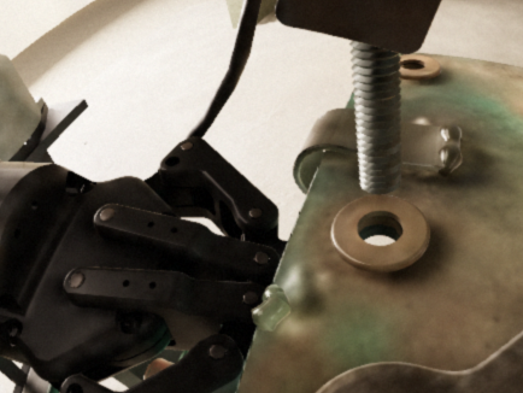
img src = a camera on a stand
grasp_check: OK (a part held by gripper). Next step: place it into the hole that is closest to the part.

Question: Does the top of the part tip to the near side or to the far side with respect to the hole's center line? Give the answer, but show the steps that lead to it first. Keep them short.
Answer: If it were straight, the part would be seen about 48° from end-on
It's seen about 53° from end-on
Its top leans 53 - 48 = 5° to the far side, so its leading end points to the near side
Answer: Far side
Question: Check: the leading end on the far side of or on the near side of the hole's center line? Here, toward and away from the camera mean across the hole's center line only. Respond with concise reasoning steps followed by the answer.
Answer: Leading end at [380, 184], hole at [380, 227]
Gap along the axis ≈ 11.4 mm
Pushed straight in, it lands at [380, 219]
Its miss has a component of 8.1 px to the far side
Scale that way ≈ 3.06 px/mm
Offset = 8.1 / 3.06 = 2.6 mm
Answer: Far side
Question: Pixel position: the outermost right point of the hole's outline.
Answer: [403, 227]
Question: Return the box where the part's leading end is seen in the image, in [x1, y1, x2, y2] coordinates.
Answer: [360, 172, 400, 197]
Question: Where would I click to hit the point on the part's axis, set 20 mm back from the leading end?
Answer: [377, 102]
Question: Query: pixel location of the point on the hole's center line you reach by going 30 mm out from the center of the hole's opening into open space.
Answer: [380, 120]
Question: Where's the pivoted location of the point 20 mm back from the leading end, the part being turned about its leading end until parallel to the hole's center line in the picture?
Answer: [380, 107]
